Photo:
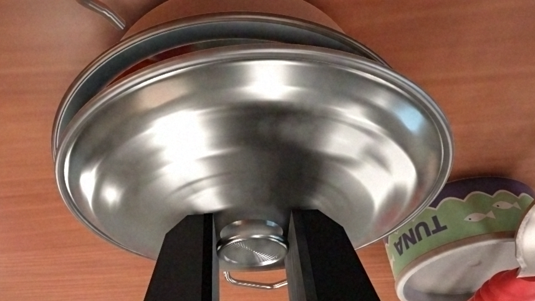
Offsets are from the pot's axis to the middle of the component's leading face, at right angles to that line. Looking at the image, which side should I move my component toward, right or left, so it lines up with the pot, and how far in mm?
Left, 3.9 mm
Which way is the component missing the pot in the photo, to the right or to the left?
It's missing it to the right.
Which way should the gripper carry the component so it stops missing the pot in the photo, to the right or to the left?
It should carry it to the left.
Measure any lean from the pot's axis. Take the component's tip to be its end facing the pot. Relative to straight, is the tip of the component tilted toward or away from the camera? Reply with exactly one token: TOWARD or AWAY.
TOWARD
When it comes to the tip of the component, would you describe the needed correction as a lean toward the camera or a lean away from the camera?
Away
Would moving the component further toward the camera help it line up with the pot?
No
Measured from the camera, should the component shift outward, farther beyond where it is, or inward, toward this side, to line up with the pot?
Outward
